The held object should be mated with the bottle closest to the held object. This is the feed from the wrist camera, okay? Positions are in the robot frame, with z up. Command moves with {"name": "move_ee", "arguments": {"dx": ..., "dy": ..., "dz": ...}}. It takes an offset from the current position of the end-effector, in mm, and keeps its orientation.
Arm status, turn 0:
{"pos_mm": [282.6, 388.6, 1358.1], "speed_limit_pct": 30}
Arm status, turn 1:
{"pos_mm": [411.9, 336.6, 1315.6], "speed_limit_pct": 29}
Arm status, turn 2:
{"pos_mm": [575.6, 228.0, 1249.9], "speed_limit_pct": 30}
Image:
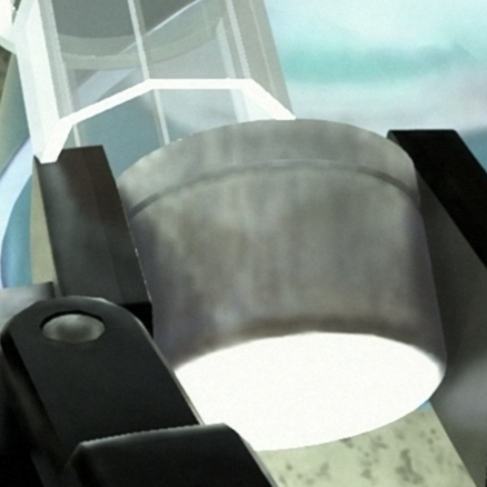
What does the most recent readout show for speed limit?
30%

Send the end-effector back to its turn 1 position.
{"name": "move_ee", "arguments": {"dx": -163.7, "dy": 108.6, "dz": 65.7}}

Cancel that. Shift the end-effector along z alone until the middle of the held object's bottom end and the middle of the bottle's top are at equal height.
{"name": "move_ee", "arguments": {"dx": 0.0, "dy": 0.0, "dz": -5.6}}

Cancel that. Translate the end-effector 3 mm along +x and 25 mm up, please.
{"name": "move_ee", "arguments": {"dx": 3.0, "dy": 0.0, "dz": 25.0}}
